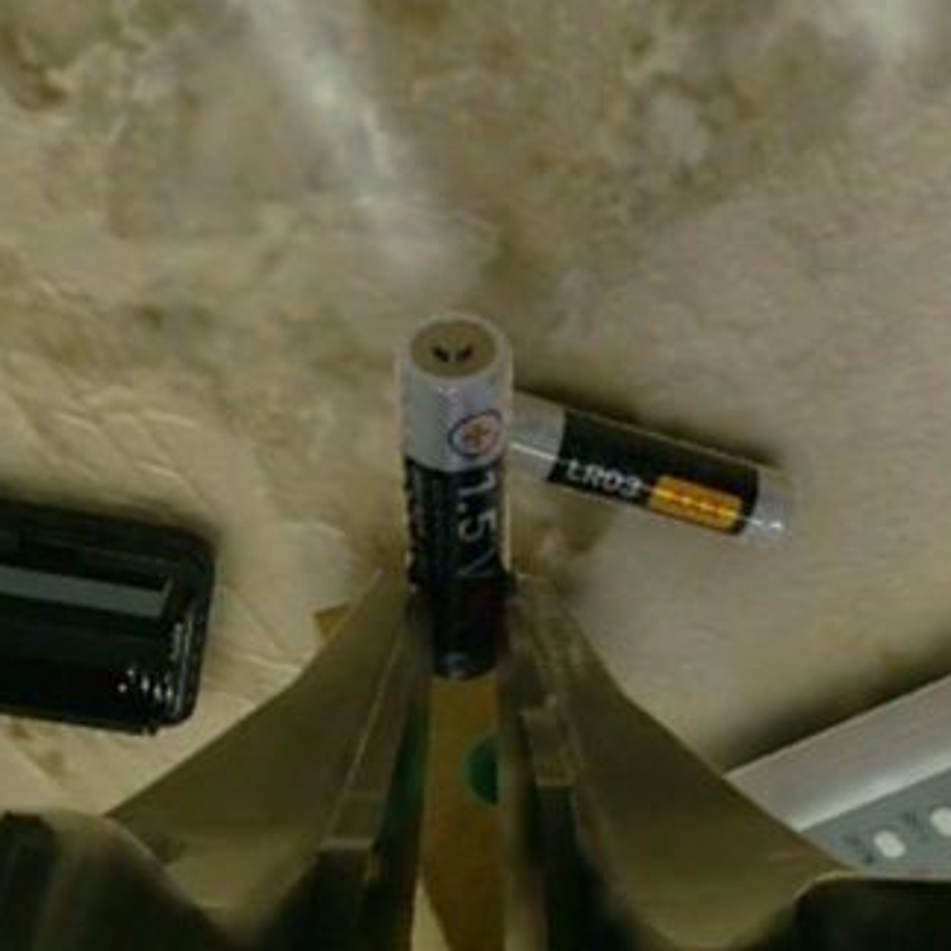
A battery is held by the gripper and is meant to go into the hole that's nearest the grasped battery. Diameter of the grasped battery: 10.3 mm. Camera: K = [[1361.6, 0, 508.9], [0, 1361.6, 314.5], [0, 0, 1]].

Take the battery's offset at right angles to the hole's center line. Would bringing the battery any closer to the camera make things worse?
Yes
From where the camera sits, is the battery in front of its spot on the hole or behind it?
in front
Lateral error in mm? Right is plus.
-6.1 mm
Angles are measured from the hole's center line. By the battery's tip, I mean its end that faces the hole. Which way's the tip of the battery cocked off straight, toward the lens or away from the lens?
Away
